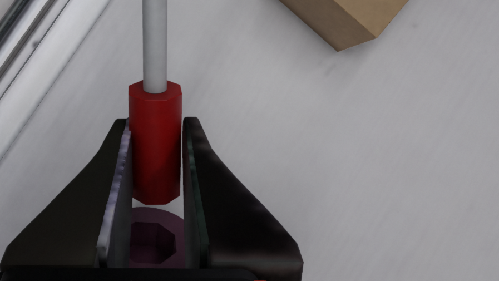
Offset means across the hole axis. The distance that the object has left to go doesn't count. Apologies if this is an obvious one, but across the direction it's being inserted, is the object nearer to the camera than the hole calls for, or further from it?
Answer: nearer

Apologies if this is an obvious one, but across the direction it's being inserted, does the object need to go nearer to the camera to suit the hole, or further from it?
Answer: further

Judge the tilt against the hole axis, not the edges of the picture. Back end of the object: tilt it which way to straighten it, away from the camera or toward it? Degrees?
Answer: Toward the camera, 2.9°

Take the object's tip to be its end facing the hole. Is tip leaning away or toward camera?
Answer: toward

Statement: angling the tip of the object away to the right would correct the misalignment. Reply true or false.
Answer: false

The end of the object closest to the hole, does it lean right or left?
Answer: It leans right.

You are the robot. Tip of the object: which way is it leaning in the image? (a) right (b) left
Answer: a

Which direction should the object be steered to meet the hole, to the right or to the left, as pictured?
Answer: It should be steered to the left.

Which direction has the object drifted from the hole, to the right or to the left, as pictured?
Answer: It has drifted to the right.
